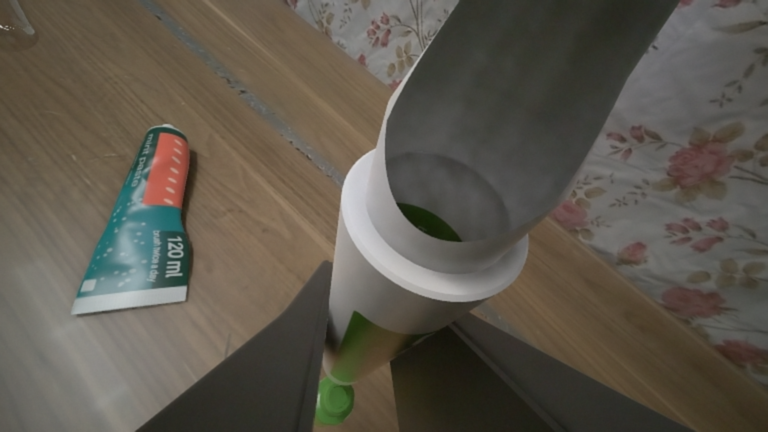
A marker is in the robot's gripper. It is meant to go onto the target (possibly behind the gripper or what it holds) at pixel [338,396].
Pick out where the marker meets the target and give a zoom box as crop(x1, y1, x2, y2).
crop(270, 292, 410, 432)
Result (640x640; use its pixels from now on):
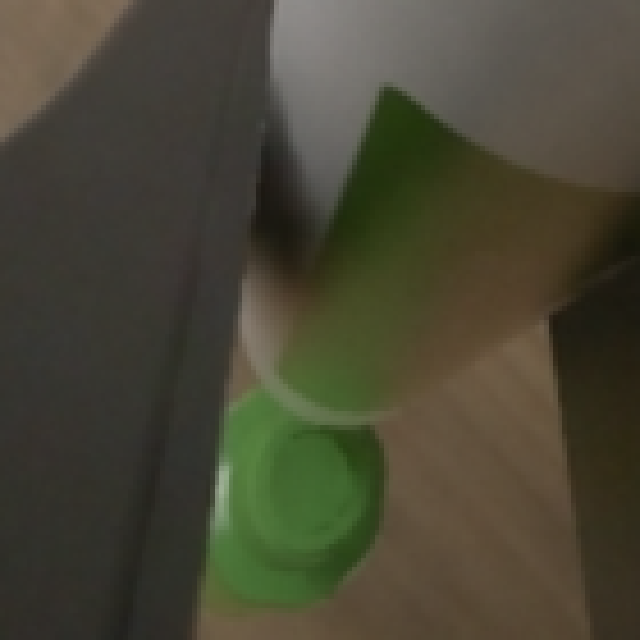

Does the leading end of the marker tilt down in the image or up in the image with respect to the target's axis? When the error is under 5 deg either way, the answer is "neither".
neither

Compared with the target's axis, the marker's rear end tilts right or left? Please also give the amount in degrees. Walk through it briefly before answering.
Leading end at (350, 301)
50 mm back along its center line: (446, 141)
If it were straight, that would be at (593, 100)
The difference has a component of 143.3 px left
At about 19.29 px/mm, that's 143.3 / 19.29 = 7.4 mm
Its rear end leans asin(7.4 / 50) = 9° that way, so its leading end points right
Final answer: 9 deg left

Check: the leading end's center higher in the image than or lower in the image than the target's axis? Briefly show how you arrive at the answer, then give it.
Leading end at (350, 301), target at (312, 479)
Gap along the axis ≈ 12.5 mm
Pushed straight on, it lands at (315, 329)
Its miss has a component of 150.0 px up in the image
Scale that way ≈ 13.76 px/mm
Offset = 150.0 / 13.76 = 10.9 mm
Final answer: higher
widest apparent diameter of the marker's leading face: 242 px
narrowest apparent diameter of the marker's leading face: 214 px
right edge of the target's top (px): (375, 482)
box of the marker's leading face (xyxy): [241, 186, 457, 427]
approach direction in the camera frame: [-0.34, 0.59, 0.73]
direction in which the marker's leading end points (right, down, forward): [-0.20, 0.57, 0.80]
